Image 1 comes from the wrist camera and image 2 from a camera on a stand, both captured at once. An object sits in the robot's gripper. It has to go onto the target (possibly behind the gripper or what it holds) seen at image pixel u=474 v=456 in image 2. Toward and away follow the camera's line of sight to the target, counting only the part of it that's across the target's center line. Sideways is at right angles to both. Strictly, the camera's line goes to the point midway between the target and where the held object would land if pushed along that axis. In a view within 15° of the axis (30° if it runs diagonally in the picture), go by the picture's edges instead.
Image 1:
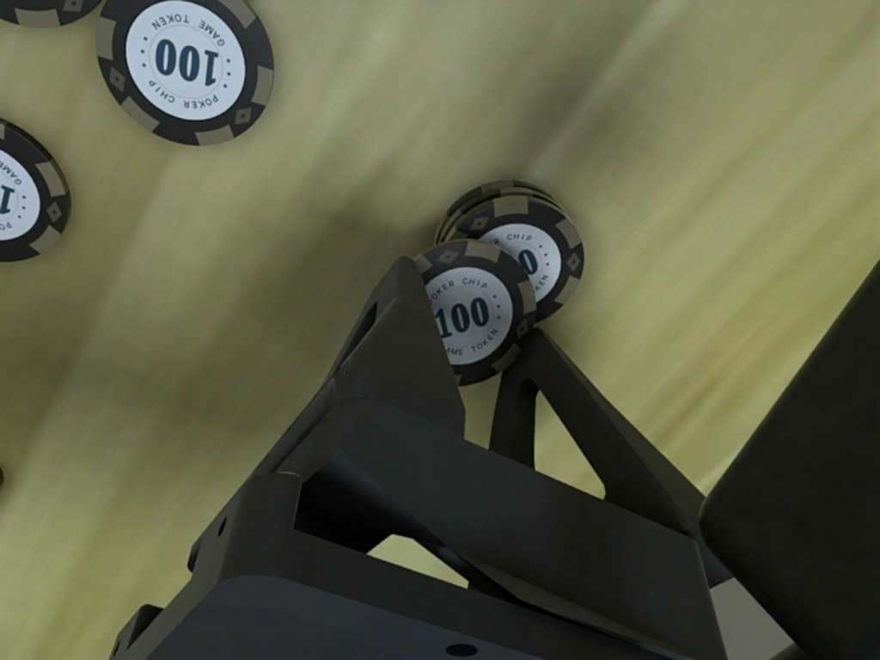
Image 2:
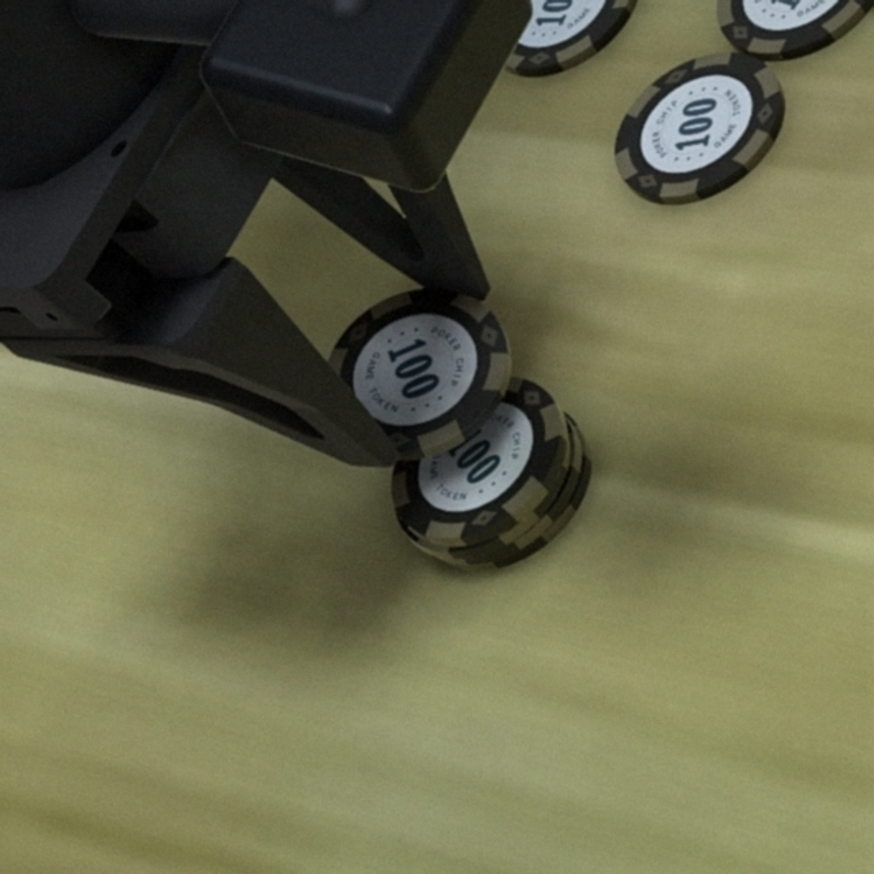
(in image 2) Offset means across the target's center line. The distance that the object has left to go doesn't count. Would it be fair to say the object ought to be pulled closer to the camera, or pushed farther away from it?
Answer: pulled

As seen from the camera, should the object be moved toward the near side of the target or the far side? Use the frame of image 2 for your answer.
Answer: near

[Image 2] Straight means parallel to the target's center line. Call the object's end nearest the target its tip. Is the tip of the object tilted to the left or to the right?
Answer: The tip is tilted to the left.

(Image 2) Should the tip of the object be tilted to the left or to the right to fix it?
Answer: The tip should be tilted to the right.

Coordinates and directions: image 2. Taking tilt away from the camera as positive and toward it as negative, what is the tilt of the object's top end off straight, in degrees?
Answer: -12°

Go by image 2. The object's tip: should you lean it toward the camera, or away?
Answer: toward

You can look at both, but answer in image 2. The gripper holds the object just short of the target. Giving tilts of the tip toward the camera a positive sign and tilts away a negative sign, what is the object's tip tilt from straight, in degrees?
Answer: -12°
